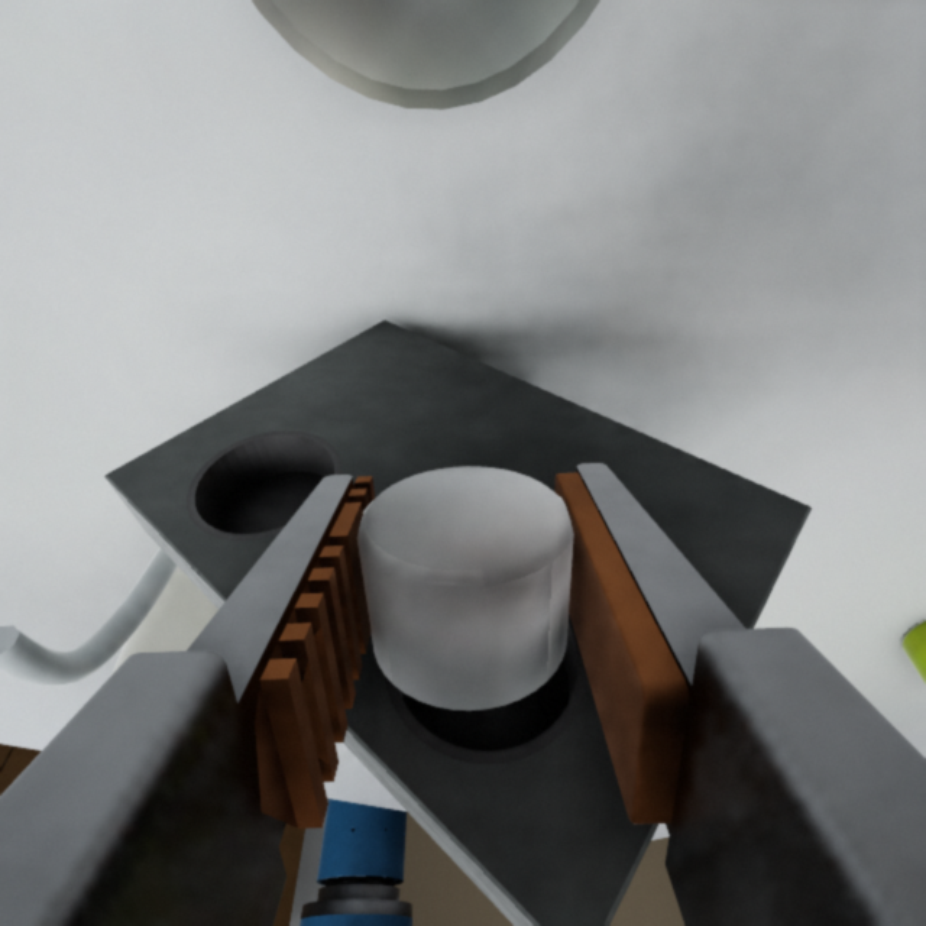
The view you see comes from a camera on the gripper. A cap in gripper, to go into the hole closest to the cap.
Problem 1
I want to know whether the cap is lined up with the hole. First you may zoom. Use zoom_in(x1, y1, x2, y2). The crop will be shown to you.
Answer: zoom_in(320, 460, 760, 900)
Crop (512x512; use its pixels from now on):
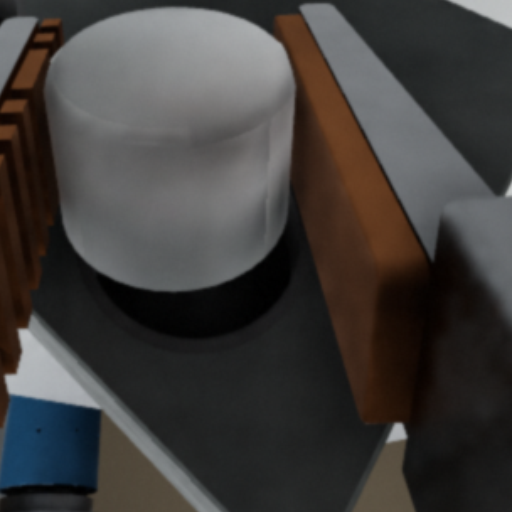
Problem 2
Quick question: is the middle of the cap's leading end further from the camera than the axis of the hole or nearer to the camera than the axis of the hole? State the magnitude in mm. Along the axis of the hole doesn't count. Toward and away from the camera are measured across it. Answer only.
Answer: 0.6 mm nearer
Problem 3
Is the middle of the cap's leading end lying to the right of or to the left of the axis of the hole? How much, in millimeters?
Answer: 2.1 mm left
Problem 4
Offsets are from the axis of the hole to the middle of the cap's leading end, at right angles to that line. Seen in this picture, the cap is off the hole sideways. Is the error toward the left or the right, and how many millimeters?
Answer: Toward the left, 2.1 mm
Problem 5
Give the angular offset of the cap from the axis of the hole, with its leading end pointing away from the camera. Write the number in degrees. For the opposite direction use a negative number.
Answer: -19
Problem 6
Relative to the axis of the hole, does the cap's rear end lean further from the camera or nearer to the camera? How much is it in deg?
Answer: 19 deg further
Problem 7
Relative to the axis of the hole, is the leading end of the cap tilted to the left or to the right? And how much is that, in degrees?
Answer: 0 deg
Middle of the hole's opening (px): (192, 221)
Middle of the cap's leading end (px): (174, 195)
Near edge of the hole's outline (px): (197, 338)
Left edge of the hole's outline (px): (86, 224)
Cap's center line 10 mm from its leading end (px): (171, 125)
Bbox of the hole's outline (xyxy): [86, 131, 300, 337]
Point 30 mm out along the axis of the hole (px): (191, 71)
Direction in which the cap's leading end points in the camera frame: [0.04, 0.90, 0.43]
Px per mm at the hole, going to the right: 7.9
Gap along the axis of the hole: 8.1 mm
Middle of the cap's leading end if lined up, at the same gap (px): (192, 190)
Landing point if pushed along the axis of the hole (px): (176, 226)
